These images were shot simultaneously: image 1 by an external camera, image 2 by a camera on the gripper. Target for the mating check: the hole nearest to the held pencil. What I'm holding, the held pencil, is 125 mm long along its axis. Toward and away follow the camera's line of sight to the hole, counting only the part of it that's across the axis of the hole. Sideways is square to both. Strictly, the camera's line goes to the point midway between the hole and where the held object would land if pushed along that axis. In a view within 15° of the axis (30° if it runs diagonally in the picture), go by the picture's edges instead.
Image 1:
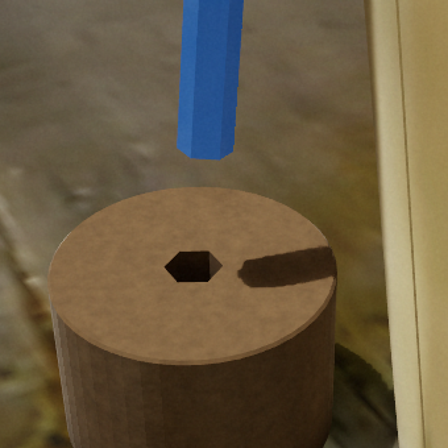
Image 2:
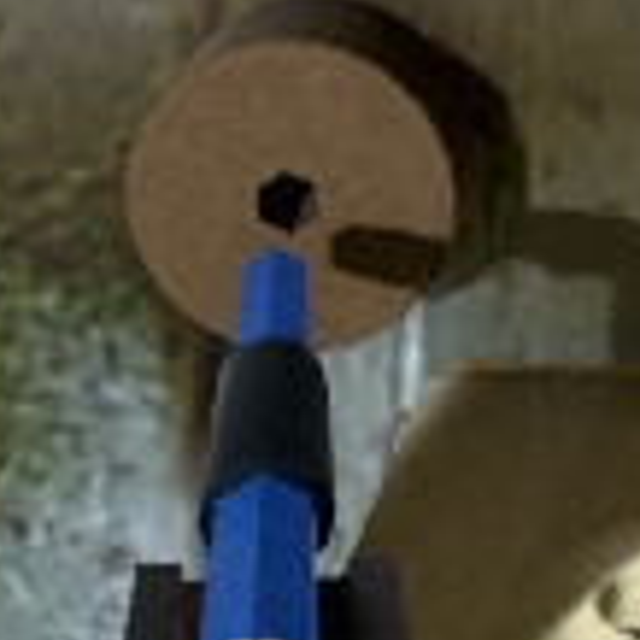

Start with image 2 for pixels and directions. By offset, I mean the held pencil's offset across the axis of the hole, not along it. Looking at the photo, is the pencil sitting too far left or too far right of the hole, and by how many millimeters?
Too far right, 2.9 mm
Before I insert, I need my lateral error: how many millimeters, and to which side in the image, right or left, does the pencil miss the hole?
2.9 mm, right
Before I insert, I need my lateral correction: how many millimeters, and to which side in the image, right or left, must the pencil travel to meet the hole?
2.9 mm, left
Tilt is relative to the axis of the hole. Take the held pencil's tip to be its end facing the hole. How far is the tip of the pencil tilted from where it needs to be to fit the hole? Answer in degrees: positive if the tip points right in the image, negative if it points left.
-5°
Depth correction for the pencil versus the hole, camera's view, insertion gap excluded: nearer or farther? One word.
nearer
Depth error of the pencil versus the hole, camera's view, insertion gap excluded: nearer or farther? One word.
farther
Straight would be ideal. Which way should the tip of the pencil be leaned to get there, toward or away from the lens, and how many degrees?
Toward the lens, 10°
